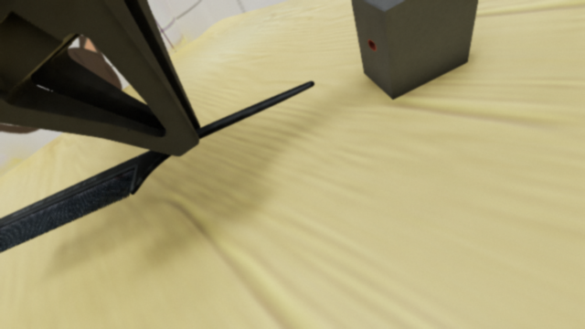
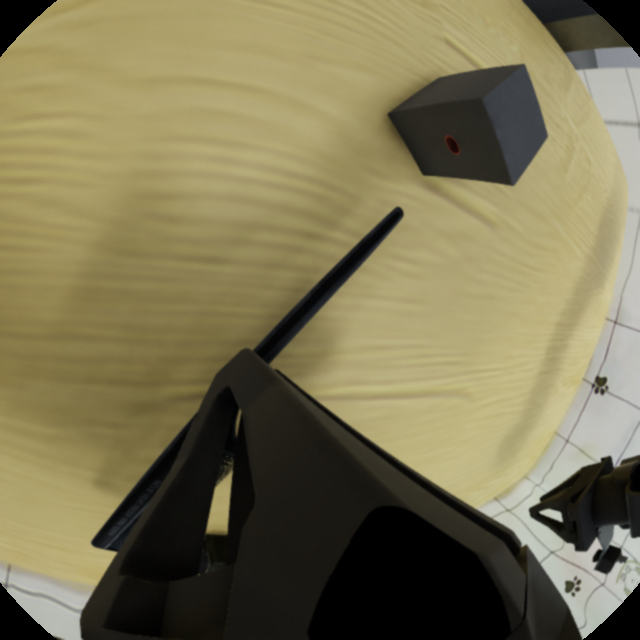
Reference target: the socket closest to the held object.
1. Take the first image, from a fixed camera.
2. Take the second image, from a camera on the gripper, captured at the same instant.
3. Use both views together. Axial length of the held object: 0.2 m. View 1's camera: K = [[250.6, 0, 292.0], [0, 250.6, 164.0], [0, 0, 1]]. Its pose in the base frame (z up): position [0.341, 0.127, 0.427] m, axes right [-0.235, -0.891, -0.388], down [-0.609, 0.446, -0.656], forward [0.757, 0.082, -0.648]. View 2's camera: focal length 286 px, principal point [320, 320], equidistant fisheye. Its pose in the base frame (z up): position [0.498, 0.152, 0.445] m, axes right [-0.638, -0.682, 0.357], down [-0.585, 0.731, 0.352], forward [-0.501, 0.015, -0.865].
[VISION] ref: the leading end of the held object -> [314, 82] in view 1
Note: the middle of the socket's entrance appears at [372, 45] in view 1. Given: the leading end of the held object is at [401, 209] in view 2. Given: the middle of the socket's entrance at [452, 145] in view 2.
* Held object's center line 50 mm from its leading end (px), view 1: [225, 121]
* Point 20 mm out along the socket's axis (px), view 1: [336, 64]
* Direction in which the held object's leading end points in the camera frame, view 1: [0.92, -0.38, -0.08]
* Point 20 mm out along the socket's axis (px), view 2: [422, 174]
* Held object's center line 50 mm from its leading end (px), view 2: [293, 321]
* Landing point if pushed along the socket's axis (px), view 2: [455, 155]
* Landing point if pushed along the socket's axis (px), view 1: [376, 49]
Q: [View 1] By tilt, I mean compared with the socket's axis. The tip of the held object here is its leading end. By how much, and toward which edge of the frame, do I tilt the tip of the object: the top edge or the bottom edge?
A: 4.0° toward the top edge
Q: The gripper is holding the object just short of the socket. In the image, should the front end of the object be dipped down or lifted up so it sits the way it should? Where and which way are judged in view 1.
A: up
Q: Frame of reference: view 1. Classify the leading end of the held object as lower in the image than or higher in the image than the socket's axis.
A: Lower
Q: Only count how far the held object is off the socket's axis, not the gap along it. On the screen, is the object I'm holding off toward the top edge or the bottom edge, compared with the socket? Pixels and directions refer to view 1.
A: bottom
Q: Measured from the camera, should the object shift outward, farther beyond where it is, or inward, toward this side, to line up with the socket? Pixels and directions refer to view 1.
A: Outward
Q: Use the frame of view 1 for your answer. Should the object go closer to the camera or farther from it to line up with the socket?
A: Farther
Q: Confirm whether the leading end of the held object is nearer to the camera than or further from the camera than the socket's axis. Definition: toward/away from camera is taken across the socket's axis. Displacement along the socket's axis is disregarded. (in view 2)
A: Further
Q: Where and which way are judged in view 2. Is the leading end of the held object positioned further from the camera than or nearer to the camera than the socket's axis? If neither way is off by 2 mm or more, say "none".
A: Further
